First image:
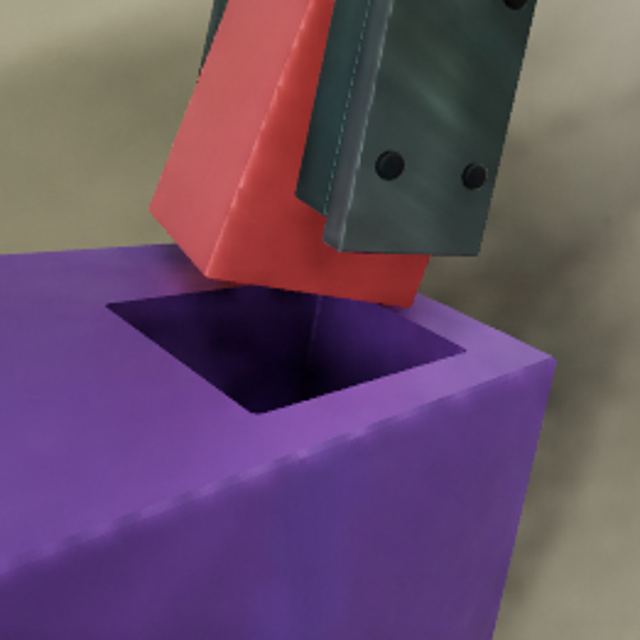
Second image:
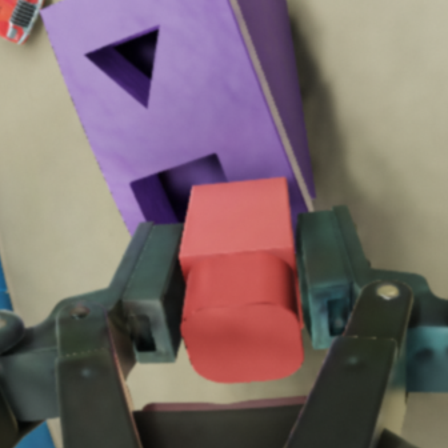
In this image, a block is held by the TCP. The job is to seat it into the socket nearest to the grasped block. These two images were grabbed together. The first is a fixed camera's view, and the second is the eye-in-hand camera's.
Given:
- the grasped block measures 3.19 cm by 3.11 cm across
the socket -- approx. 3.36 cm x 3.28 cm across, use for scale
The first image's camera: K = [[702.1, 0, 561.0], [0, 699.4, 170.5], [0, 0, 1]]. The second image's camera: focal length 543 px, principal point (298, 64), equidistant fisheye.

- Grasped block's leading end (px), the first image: (279, 259)
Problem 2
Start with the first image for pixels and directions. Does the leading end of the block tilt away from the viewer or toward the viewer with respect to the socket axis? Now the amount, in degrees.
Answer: Toward, 4°
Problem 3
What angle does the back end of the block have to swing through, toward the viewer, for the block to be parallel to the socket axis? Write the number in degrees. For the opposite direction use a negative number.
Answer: 4
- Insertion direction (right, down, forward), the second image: [-0.06, -0.10, 0.99]
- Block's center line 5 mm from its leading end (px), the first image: (291, 229)
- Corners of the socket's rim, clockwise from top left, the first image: (102, 304), (322, 275), (469, 350), (254, 416)
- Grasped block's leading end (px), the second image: (245, 221)
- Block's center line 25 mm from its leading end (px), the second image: (244, 266)
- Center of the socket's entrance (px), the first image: (296, 328)
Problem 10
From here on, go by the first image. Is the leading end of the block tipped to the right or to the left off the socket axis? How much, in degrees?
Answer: Left, 10°
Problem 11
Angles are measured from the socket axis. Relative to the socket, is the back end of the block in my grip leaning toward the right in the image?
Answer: Yes
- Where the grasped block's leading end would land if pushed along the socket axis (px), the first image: (276, 280)
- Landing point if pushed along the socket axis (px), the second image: (245, 217)
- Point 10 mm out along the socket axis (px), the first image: (310, 257)
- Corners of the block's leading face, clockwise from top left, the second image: (191, 185), (286, 176), (295, 253), (207, 262)
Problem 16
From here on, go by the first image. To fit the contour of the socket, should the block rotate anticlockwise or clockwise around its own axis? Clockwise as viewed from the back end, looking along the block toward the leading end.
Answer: Anticlockwise
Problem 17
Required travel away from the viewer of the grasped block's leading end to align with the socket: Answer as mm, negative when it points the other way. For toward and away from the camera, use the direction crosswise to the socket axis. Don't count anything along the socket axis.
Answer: -19
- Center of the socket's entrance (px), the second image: (190, 211)
